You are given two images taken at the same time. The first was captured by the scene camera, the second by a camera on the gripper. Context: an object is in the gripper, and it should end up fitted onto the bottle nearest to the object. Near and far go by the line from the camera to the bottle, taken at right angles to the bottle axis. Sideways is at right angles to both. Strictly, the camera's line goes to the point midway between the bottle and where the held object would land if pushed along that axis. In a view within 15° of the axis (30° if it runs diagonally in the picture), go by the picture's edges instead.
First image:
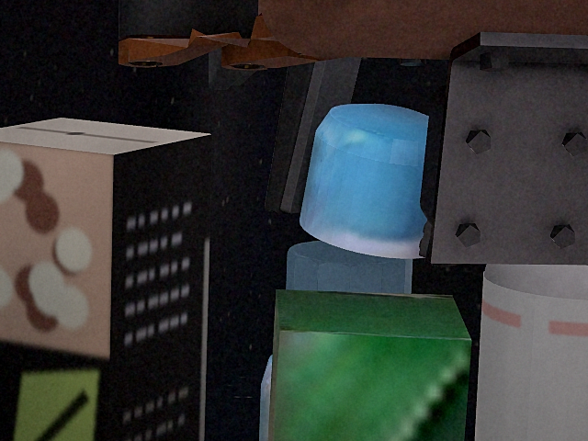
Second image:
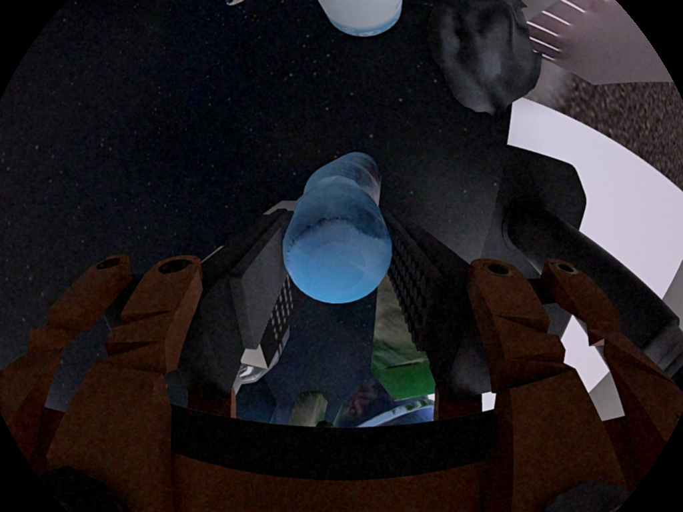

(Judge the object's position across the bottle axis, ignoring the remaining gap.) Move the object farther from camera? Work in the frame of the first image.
Yes
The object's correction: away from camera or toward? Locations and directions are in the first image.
Away from the camera.
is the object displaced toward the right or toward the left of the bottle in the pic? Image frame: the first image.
toward the right
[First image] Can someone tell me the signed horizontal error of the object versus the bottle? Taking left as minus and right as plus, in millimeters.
+5.6 mm
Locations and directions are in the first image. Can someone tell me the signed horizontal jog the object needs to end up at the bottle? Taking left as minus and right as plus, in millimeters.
-5.6 mm
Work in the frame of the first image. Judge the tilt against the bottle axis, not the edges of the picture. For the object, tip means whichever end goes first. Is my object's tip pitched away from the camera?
Yes.
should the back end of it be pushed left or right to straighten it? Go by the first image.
left
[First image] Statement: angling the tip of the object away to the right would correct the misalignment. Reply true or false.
true
